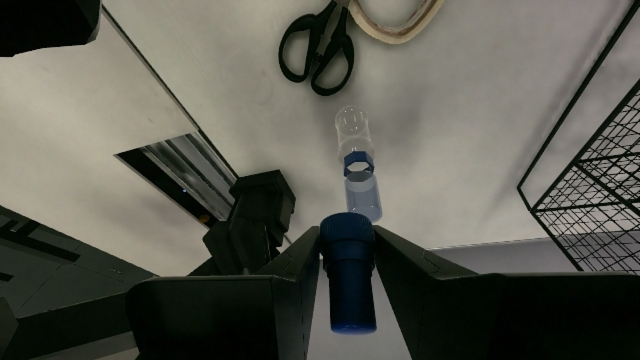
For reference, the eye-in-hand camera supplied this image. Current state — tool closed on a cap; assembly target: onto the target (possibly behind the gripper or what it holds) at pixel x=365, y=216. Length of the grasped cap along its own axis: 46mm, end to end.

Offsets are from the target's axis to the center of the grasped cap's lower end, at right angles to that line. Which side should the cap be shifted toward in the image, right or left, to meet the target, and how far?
Right, 11.5 mm
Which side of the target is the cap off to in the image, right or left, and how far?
Left, 11.5 mm
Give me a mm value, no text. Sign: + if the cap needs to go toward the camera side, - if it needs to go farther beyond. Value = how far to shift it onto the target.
-8.2
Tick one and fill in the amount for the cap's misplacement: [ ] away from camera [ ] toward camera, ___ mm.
Toward camera, 8.2 mm
